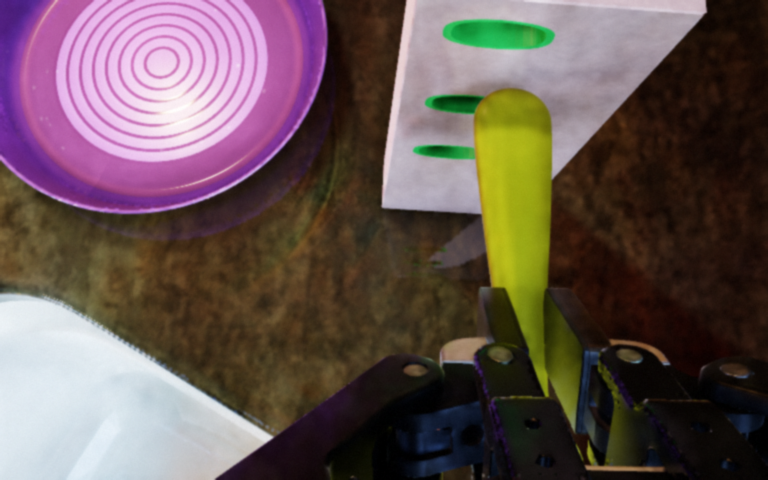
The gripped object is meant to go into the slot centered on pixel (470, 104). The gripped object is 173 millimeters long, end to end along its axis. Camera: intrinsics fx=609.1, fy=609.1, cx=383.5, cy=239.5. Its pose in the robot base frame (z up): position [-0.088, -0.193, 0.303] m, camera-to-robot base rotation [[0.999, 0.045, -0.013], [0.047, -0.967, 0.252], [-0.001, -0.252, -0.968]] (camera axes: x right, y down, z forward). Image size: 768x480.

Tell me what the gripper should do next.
Tilt the gripped object's rear end 7.1 degrees to the near side, pivoting on its leading end. Move the gripped object 0.0125 m left and 0.0171 m to the far side. Then guide it straight in.
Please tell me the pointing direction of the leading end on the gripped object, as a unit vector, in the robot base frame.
[-0.05, 0.99, 0.12]
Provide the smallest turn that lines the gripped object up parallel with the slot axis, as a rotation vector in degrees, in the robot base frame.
[-7, 0, -3]
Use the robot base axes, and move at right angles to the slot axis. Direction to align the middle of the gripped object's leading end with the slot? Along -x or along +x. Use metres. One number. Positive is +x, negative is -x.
-0.0095
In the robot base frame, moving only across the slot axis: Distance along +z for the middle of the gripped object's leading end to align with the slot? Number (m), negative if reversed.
-0.0189
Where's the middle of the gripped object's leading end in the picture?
(510, 88)
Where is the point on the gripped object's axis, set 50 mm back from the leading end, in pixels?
(516, 256)
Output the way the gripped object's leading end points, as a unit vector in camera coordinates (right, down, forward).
[-0.01, -0.99, 0.14]
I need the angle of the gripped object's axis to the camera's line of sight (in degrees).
68.7 degrees
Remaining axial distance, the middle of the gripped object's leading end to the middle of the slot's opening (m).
0.0040 m
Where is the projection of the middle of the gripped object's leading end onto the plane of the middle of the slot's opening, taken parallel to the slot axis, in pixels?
(510, 76)
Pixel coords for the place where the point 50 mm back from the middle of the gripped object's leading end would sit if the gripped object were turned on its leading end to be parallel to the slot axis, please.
(511, 252)
